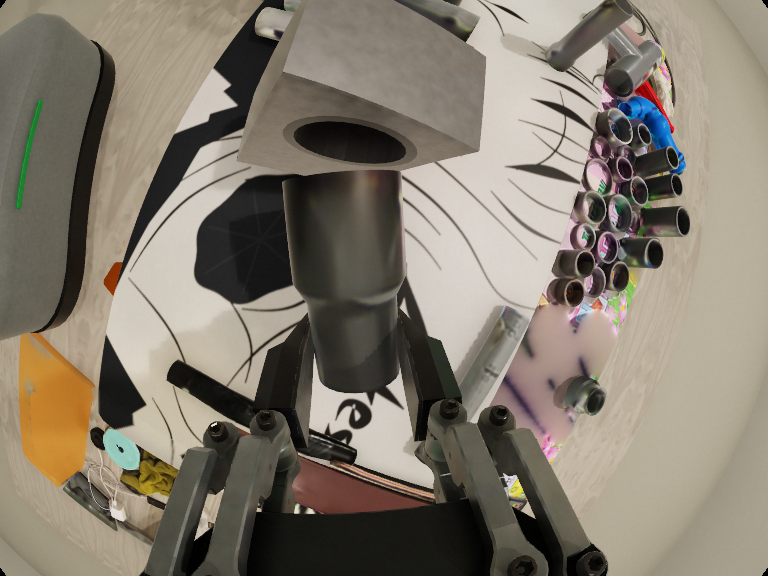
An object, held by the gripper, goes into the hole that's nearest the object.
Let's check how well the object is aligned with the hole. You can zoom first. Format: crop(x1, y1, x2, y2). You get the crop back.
crop(130, 20, 580, 470)
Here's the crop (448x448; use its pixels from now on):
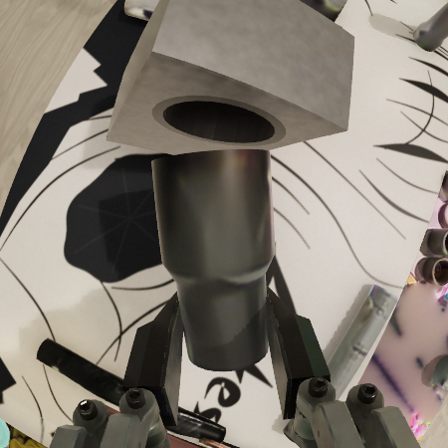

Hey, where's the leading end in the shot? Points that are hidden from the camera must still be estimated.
[210, 156]

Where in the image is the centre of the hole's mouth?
[218, 124]

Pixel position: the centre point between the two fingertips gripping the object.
[222, 293]

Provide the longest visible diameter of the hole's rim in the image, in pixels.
113

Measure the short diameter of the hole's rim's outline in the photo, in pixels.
38

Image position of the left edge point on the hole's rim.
[162, 116]

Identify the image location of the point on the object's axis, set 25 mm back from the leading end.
[215, 223]

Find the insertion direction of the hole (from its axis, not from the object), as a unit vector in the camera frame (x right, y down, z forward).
[0.15, -0.99, -0.07]

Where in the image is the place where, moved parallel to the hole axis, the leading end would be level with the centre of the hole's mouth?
[218, 113]

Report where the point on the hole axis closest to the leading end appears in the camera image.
[211, 163]

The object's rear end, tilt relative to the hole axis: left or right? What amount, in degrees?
14° right

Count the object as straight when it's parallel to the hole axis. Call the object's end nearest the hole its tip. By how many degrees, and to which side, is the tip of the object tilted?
14° to the left

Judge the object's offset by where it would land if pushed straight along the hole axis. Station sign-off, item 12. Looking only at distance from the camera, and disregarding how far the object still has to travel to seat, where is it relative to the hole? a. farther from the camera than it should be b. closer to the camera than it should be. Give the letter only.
b

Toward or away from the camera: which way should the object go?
Away from the camera

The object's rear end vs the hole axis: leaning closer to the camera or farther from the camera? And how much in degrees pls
9° farther

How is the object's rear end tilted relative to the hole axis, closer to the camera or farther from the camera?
Farther
